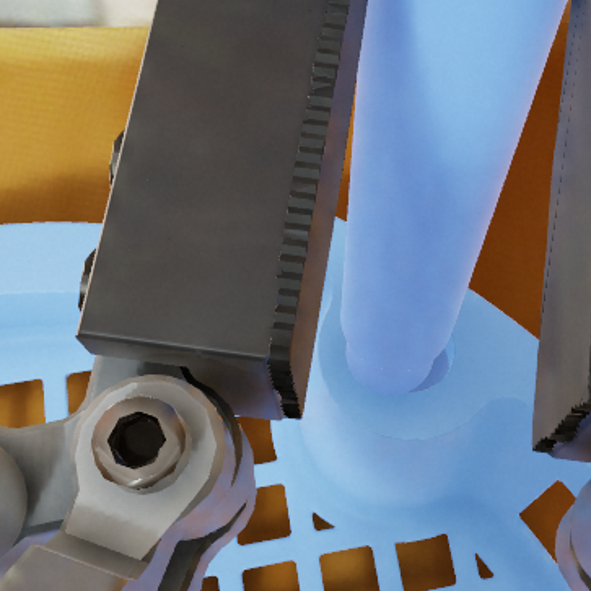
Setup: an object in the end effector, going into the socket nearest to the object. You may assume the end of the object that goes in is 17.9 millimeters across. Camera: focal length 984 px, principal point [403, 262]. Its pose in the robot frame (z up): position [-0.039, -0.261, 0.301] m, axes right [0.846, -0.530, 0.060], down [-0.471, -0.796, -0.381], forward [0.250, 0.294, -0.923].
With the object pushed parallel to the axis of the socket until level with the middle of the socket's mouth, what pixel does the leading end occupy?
[388, 360]
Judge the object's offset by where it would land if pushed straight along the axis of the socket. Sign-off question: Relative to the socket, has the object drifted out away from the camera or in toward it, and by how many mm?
In toward the camera, 3.5 mm
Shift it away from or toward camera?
Away
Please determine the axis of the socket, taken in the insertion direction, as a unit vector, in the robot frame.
[0.00, 0.00, -1.00]
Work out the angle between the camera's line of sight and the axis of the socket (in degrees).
17.8
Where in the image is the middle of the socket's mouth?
[410, 348]
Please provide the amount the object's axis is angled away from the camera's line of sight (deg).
20.6
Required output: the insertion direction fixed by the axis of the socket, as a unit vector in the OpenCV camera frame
[-0.06, 0.38, 0.92]
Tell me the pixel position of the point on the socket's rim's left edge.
[366, 339]
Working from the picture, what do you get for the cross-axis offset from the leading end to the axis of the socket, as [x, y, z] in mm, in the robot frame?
[5.3, -0.2, 0.0]
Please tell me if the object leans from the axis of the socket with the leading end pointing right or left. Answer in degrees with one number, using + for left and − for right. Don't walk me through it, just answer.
0.8
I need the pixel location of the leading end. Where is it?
[389, 355]
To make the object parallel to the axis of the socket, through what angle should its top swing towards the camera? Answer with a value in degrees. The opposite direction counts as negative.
3.4
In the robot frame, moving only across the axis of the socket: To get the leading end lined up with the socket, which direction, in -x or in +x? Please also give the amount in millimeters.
5.3 mm +x
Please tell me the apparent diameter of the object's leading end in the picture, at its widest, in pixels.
87
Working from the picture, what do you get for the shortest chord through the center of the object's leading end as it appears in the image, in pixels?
81
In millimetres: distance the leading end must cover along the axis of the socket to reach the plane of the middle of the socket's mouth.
3.6 mm
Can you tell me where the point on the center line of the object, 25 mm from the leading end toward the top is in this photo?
[399, 308]
